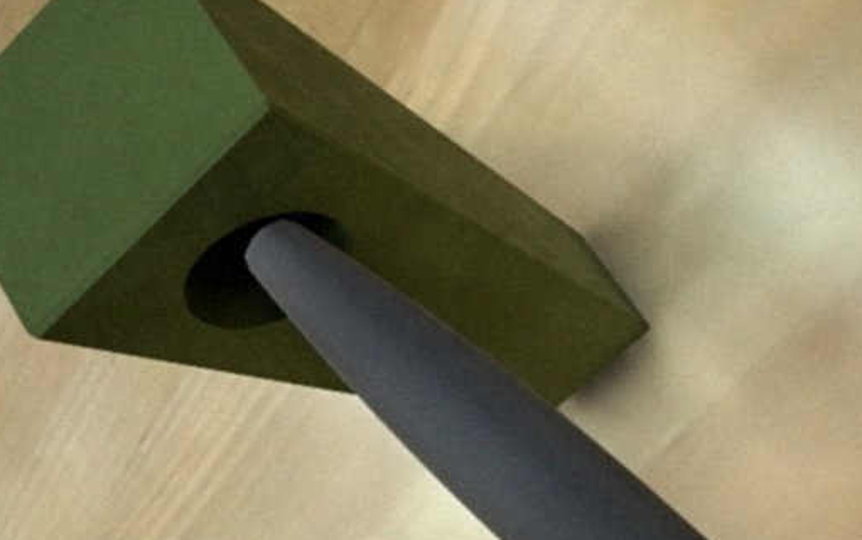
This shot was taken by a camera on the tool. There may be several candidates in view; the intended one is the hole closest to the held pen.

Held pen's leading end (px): (264, 238)
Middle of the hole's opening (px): (272, 272)
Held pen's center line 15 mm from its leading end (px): (430, 382)
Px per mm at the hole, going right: 13.4
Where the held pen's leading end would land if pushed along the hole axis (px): (245, 210)

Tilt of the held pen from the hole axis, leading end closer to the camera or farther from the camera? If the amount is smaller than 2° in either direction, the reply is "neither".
Closer

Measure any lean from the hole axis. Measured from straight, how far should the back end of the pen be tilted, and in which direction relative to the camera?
13°, toward the camera

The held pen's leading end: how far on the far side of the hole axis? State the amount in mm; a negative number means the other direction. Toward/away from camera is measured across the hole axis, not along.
-7.9

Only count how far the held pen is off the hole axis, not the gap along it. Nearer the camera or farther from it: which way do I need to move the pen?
Farther from it.

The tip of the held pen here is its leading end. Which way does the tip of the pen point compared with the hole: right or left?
Left
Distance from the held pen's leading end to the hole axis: 7.9 mm
